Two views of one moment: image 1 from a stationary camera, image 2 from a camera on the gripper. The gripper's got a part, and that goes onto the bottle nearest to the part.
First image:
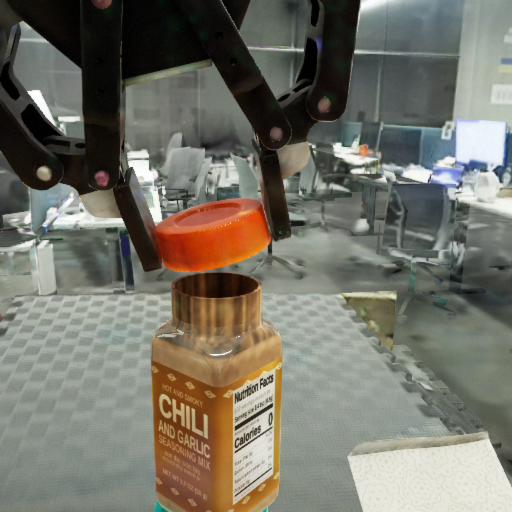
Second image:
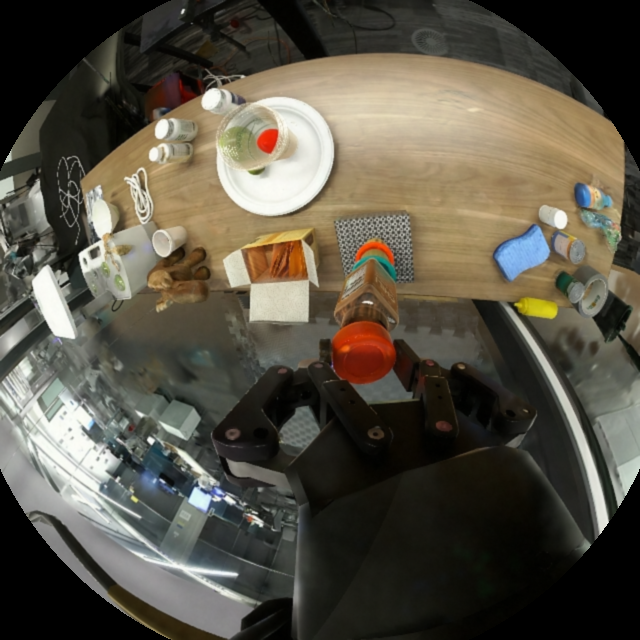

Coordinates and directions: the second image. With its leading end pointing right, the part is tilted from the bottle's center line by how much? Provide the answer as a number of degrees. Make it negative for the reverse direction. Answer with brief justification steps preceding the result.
Leading end at (361, 347)
10 mm back along its center line: (363, 356)
If it were straight, that would be at (360, 357)
The difference has a component of 3.4 px right
At about 1.47 px/mm, that's 3.4 / 1.47 = 2.3 mm
Its back end leans asin(2.3 / 10) = 13° that way, so its leading end points left
Answer: -13
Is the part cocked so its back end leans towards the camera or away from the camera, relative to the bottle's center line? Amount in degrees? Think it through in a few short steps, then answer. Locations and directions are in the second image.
Leading end at (361, 347)
10 mm back along its center line: (363, 356)
If it were straight, that would be at (360, 357)
The difference has a component of 0.6 px towards the camera
At about 1.1 px/mm, that's 0.6 / 1.1 = 0.5 mm
Its back end leans asin(0.5 / 10) = 3° that way, so its leading end points away from the camera
Answer: towards, 3 degrees
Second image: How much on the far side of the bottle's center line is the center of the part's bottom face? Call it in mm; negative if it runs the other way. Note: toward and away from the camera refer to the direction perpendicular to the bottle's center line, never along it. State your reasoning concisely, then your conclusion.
The second image: leading end at (361, 347), bottle at (363, 335)
The first image: leading end at (217, 250), bottle at (217, 284)
Let g be the gap along the axis, d the offset away from the second image's camera, and s the offset to the right in the second image
s ≈ -0.2 mm
In the second image it looks 8.9 mm out along the axis: 0.6 g + 0.8 d = 8.9
In the first image it looks 13.8 mm out along the axis: 0.95 g + 0.3 d = 13.8
Solving: g = 14.4 mm, d = 0.3 mm
Answer: 0.3
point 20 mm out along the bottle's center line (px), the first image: (216, 236)
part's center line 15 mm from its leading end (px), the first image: (208, 214)
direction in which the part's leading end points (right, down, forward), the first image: [0.21, 0.92, 0.32]
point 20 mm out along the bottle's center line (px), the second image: (361, 352)
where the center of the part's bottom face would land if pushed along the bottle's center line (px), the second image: (363, 336)
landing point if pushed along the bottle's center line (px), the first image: (217, 283)
